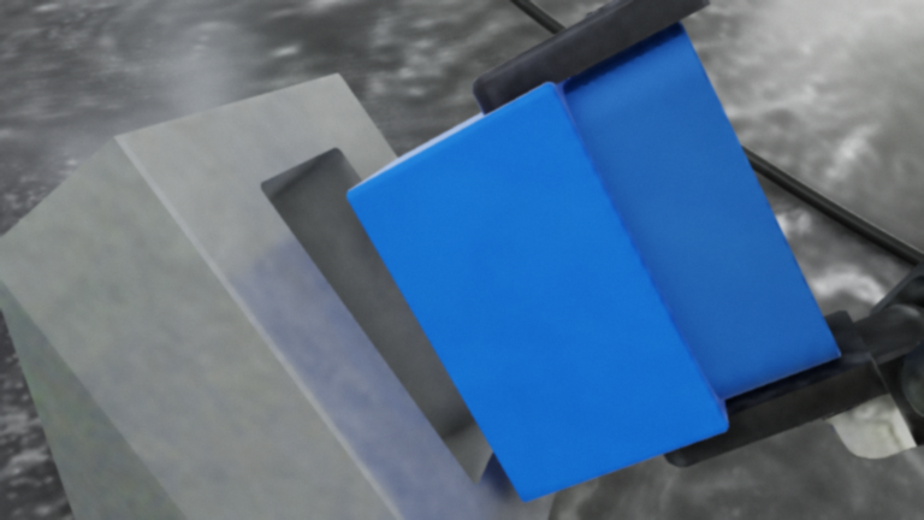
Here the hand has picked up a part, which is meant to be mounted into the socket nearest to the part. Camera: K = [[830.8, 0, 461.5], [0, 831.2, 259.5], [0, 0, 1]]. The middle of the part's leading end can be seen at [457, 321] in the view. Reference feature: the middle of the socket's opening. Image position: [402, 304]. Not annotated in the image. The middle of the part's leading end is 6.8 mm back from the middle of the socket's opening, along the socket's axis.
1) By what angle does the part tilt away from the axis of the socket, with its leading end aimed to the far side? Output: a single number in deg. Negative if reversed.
-5

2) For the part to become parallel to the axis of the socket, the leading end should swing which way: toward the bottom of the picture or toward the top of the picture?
Down

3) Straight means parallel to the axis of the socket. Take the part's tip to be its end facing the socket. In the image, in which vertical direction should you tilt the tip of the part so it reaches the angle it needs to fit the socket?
Down

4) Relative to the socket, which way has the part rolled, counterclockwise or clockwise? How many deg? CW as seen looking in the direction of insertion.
1 degree counterclockwise

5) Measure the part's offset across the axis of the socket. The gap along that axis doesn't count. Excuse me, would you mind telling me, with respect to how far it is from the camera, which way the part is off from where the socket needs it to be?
Too far from the camera

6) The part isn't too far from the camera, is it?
Yes, it is.

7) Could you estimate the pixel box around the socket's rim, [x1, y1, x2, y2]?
[257, 146, 516, 487]

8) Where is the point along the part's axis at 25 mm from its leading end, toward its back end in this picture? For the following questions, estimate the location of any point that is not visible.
[577, 267]

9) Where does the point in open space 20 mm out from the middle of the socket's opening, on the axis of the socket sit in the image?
[485, 253]

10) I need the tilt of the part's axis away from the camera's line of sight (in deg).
68

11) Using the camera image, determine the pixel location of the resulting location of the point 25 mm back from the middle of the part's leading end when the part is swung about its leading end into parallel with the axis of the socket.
[568, 257]

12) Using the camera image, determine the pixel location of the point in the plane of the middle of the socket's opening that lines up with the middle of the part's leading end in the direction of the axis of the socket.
[430, 337]

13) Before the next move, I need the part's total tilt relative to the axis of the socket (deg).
7
